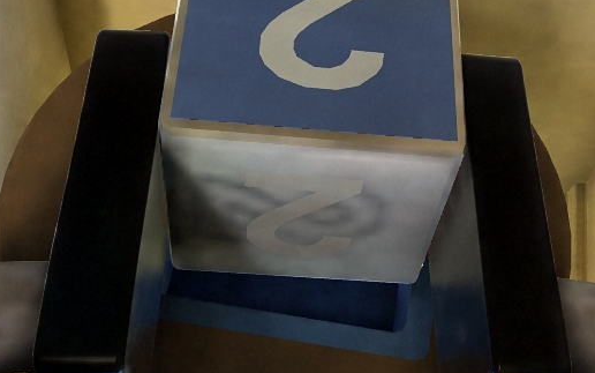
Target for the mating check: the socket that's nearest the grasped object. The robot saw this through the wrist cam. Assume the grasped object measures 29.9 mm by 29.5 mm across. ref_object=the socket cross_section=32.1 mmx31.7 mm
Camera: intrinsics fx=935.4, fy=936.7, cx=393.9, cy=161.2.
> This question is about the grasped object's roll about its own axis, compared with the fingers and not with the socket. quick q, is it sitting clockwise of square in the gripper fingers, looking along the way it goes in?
yes

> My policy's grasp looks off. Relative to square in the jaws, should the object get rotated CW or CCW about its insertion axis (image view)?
CCW

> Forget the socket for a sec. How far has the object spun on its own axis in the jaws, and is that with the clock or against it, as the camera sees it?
2 degrees with the clock

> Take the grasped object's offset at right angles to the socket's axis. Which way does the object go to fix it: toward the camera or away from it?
Toward the camera, 2 mm.

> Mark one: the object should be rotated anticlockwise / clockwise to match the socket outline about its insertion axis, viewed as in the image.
clockwise

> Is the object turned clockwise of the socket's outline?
No.
